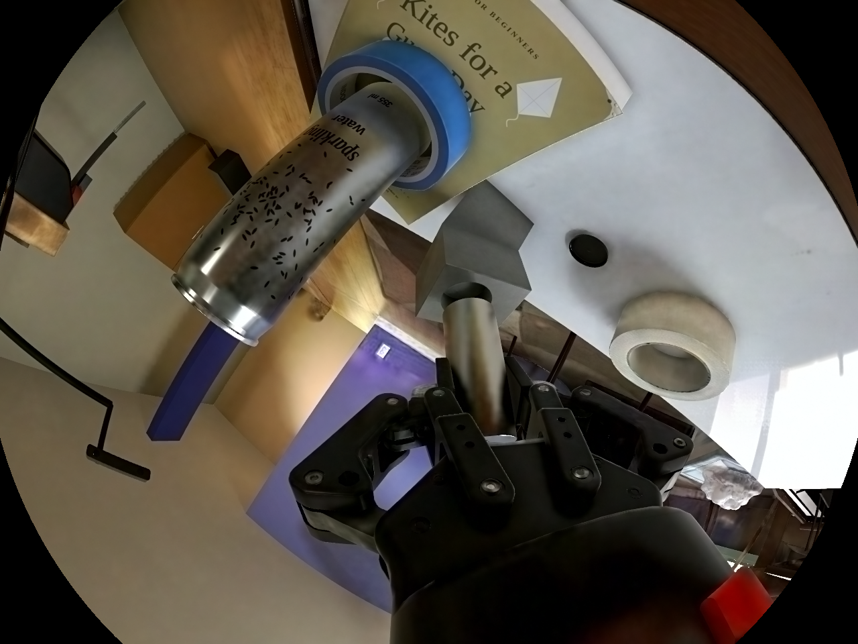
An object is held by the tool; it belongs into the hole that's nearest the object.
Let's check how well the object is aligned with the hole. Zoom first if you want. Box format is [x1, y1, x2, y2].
[290, 220, 570, 500]
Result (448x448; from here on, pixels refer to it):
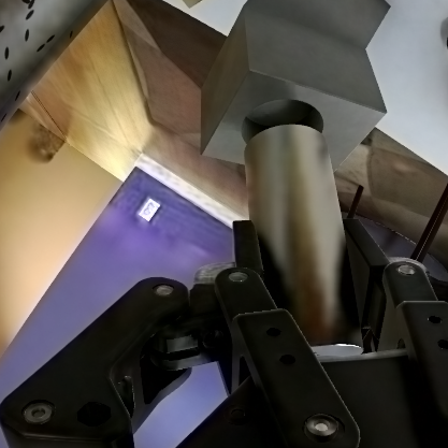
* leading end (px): (285, 151)
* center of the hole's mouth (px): (282, 129)
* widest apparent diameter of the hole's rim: 83 px
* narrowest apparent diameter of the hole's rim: 55 px
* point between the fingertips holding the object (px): (295, 243)
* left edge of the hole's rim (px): (241, 134)
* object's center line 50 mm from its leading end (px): (302, 275)
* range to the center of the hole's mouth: 20.2 cm
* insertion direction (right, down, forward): [-0.02, -0.78, 0.62]
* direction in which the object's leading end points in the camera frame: [-0.04, -0.81, 0.58]
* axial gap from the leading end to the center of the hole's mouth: 17.8 mm
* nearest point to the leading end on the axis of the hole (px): (286, 163)
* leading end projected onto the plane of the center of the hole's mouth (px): (281, 117)

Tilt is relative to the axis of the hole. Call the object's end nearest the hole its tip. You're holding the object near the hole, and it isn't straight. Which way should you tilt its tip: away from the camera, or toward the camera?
away

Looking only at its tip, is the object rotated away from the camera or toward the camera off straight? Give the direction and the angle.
Toward the camera, 3°

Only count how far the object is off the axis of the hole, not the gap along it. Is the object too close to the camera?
Yes.

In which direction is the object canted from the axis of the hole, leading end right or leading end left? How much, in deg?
left, 1°
